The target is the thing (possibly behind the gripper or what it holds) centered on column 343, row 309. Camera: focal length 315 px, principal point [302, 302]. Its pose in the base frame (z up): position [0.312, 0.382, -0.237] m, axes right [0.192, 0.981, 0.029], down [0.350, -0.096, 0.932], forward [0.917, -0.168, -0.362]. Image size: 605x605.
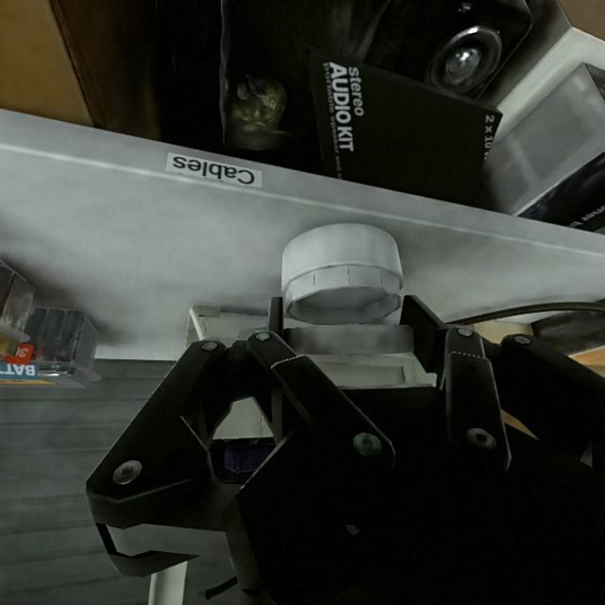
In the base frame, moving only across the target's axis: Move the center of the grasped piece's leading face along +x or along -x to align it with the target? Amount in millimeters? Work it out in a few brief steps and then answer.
Move right ≈ 0.0 mm, along [0.05, 1.00, 0.00]
Move farther from the camera ≈ -2.3 mm, along [1.00, -0.05, 0.00]
x: 0.0 × 0.05 + -2.3 × 1.0 = -2.3 mm
Answer: 2.3 mm -x
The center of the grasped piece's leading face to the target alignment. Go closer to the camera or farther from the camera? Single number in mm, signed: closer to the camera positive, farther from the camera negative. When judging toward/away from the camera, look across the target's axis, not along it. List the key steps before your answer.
Leading end at [344, 327], target at [343, 309]
Gap along the axis ≈ 8.9 mm
Pushed straight on, it lands at [343, 310]
Its miss has a component of 1.5 px farther from the camera
Scale that way ≈ 0.66 px/mm
Offset = 1.5 / 0.66 = 2.3 mm
Answer: 2.3
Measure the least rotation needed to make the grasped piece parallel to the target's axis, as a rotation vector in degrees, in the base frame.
[-3, -14, 0]
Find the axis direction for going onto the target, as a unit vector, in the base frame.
[0.00, 0.00, -1.00]
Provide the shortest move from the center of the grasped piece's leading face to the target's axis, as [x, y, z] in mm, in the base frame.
[-2.3, 0.1, 0.0]
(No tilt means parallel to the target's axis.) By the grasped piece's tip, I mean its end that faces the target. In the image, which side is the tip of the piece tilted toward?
Right
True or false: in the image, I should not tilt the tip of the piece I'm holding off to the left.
False
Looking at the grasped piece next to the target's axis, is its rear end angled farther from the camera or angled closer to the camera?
farther
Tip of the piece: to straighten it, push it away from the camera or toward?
Away
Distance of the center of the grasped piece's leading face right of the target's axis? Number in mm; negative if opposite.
0.0
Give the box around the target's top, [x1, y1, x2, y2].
[286, 286, 401, 325]
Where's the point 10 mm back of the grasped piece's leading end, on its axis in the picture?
[345, 348]
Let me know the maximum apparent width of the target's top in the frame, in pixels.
115
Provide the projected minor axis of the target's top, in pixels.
39
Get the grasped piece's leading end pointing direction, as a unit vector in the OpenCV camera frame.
[-0.02, -0.99, 0.12]
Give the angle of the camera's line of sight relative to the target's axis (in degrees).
70
